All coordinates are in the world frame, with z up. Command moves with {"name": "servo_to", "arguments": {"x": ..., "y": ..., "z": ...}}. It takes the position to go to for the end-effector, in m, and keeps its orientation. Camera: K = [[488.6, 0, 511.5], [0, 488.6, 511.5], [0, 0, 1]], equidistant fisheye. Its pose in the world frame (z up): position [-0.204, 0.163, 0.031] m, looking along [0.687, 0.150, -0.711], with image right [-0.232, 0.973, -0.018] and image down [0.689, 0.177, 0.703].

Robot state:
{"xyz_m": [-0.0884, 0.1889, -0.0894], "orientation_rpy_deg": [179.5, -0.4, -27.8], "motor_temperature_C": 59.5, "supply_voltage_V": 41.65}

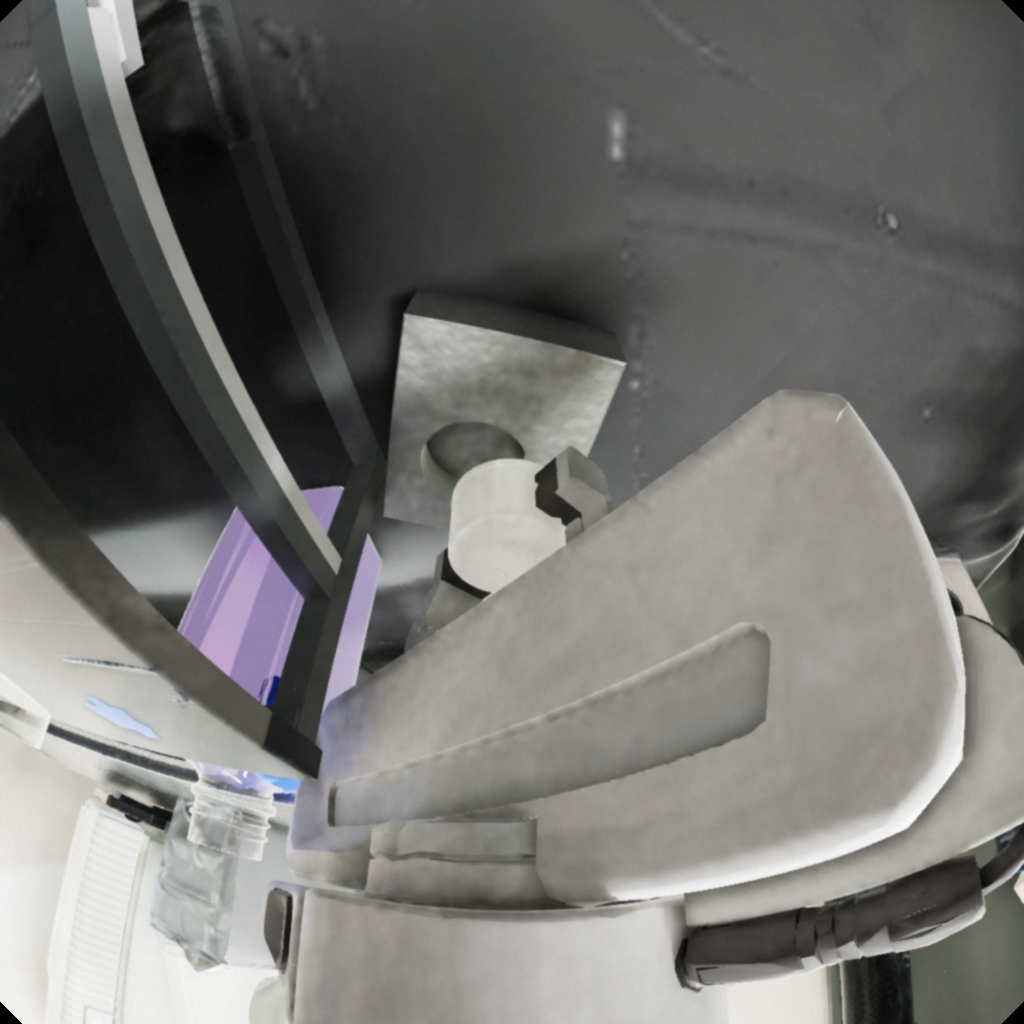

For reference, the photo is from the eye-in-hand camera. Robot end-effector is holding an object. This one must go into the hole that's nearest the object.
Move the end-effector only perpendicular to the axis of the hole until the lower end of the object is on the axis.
{"name": "servo_to", "arguments": {"x": -0.0734, "y": 0.1758, "z": -0.0894}}
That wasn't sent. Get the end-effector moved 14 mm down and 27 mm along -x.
{"name": "servo_to", "arguments": {"x": -0.1154, "y": 0.1889, "z": -0.1034}}
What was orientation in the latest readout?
[179.5, -0.4, -27.8]
